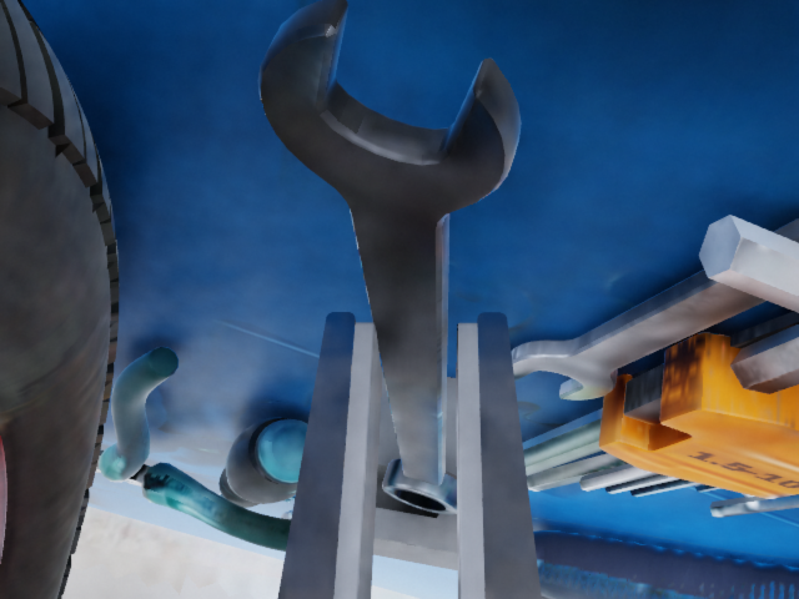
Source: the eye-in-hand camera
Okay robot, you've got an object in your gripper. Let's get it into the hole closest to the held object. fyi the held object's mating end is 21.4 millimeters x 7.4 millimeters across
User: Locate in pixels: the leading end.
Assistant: [425, 496]
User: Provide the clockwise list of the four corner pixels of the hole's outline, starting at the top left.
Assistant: [357, 460], [446, 476], [439, 518], [347, 502]
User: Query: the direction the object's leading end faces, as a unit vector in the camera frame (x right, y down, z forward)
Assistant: [0.06, 0.46, 0.89]
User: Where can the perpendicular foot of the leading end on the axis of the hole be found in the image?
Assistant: [396, 485]
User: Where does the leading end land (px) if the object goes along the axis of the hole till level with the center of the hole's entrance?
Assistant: [426, 500]
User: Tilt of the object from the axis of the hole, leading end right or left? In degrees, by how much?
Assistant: 1° left
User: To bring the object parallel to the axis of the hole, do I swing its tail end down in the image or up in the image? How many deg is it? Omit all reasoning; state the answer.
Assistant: 0°
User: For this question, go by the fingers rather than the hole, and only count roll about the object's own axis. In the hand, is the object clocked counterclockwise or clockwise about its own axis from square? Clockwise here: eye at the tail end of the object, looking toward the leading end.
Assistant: clockwise
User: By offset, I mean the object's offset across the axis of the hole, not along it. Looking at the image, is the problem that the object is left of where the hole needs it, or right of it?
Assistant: It's right of it.
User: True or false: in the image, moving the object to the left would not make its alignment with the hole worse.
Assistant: True
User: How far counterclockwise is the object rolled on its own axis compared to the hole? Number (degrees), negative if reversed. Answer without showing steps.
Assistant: -6
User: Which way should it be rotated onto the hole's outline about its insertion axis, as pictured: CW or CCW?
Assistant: CCW
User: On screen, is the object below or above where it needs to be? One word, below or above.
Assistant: below
